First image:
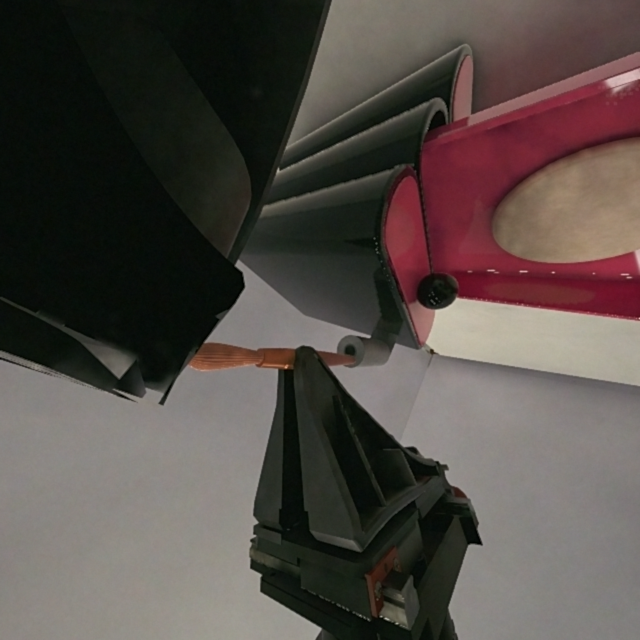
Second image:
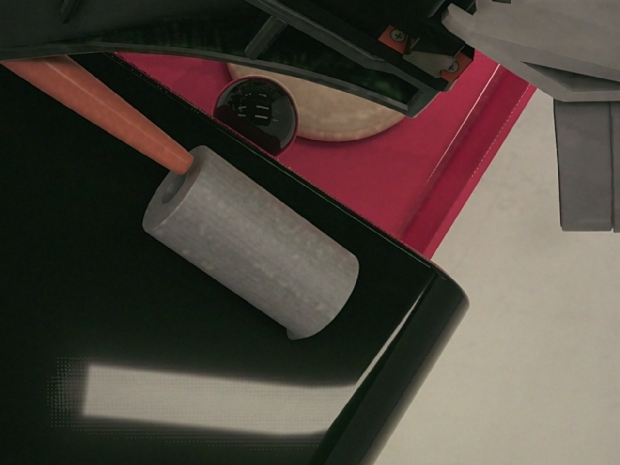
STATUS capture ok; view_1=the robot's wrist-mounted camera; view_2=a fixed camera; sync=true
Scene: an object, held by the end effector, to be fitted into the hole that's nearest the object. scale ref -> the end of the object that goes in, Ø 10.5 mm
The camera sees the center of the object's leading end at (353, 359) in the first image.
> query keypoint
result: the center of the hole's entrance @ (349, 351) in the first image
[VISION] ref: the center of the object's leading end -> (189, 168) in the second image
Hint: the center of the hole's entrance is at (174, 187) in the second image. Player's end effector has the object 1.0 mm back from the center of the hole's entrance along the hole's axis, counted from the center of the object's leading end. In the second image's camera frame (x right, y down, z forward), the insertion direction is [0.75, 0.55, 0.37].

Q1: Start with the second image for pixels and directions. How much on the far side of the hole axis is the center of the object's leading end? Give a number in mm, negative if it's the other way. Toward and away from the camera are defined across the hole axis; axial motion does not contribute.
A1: -5
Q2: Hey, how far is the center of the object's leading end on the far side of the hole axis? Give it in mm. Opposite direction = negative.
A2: -5
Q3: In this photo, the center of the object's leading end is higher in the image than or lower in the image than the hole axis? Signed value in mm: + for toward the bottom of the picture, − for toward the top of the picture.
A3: -7
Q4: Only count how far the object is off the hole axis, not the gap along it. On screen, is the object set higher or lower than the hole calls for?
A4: higher
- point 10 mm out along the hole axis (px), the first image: (343, 350)
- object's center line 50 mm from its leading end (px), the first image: (315, 359)
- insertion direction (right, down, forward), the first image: [0.64, 0.15, 0.76]
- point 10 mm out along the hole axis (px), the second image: (145, 167)
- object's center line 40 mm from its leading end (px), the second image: (69, 82)
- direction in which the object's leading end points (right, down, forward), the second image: [0.76, 0.54, 0.36]
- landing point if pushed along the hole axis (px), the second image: (192, 170)
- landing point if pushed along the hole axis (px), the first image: (353, 359)
